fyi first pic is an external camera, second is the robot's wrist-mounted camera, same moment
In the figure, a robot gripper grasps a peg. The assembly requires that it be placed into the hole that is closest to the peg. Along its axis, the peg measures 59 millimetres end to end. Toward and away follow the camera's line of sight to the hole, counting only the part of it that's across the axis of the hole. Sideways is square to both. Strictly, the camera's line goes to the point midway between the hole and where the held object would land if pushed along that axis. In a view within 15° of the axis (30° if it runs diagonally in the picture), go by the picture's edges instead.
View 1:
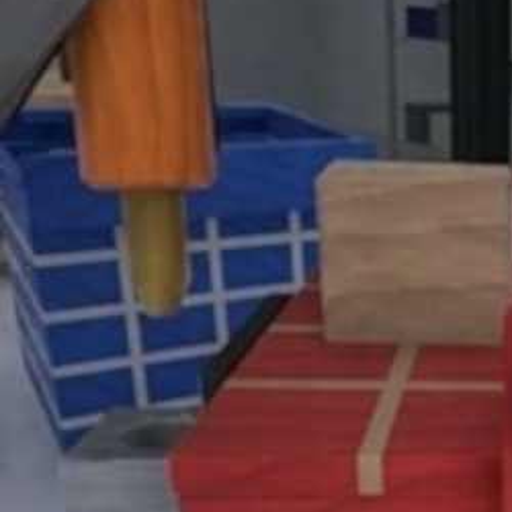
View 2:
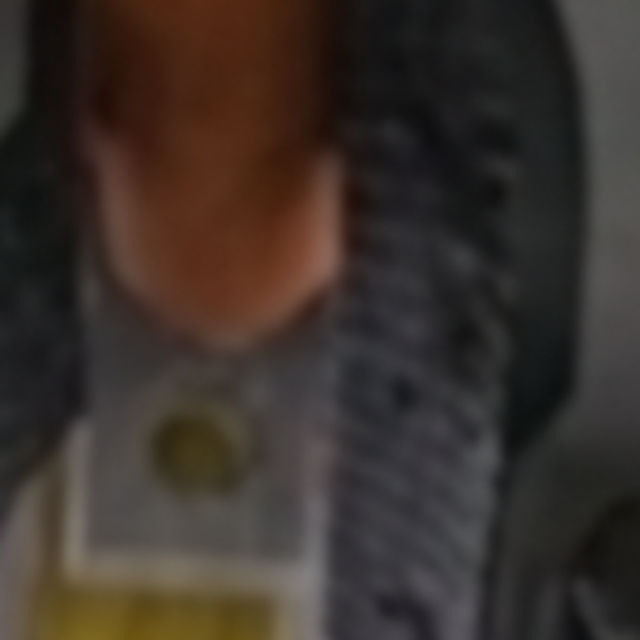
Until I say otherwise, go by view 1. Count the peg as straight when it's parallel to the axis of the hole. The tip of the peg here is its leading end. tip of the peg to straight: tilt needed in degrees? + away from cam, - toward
+9.2°
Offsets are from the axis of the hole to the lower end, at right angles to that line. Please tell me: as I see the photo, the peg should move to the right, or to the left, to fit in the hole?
To the left
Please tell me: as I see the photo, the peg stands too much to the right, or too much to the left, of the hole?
Too much to the right
